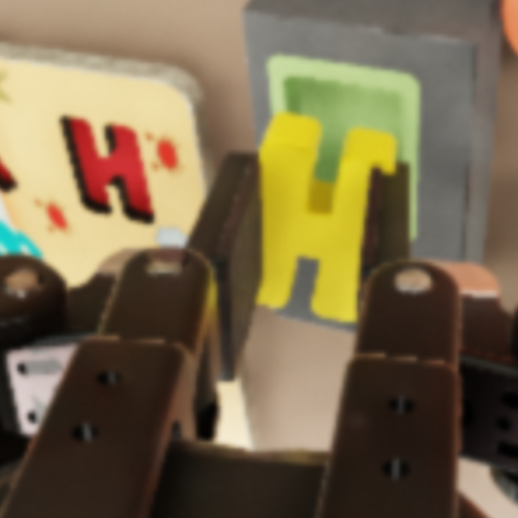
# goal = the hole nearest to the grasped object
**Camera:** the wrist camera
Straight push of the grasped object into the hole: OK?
No. Swing the grasped object's back end 6 deg left and 18 deg to the far side, pivoting on its leading end. Turn it 9 deg counterclockwise, as seen from its back end. Move the grasped object 0.5 mm to the far side. Then push it straight in.
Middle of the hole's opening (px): [344, 153]
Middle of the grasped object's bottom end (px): [320, 202]
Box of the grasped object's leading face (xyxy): [248, 109, 399, 287]
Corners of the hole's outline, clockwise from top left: [282, 73], [403, 91], [401, 227], [293, 206]
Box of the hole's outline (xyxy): [282, 73, 403, 227]
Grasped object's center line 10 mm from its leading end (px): [314, 228]
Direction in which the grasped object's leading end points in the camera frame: [0.09, -0.40, 0.91]
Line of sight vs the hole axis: 42 deg
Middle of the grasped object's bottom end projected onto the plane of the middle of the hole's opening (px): [345, 151]
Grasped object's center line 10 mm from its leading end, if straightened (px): [302, 239]
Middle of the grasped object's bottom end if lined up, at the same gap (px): [319, 204]
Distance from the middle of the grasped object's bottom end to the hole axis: 0.5 mm
